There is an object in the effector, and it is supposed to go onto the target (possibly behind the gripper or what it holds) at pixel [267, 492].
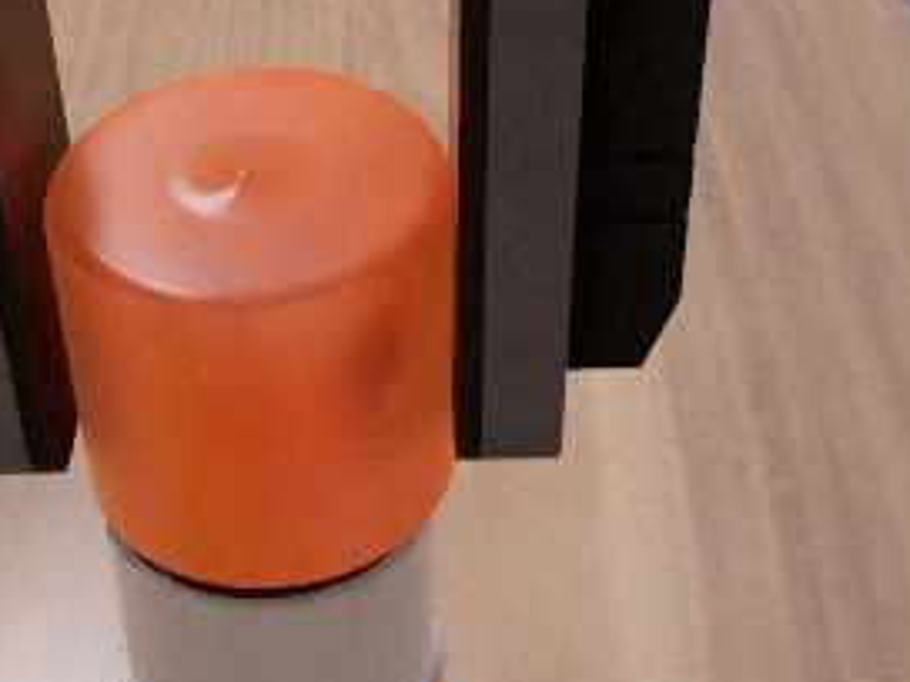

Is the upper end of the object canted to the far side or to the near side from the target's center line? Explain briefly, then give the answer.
If it were straight, the object would be seen about 51° from end-on
It's seen about 45° from end-on
Its upper end leans 51 - 45 = 6° to the near side, so its leading end points to the far side
So: near side
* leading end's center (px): (271, 449)
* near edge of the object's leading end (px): (282, 588)
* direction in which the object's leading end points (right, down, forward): [0.12, 0.66, 0.75]
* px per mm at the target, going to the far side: 8.5
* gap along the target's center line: 3.8 mm
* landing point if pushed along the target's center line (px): (274, 489)
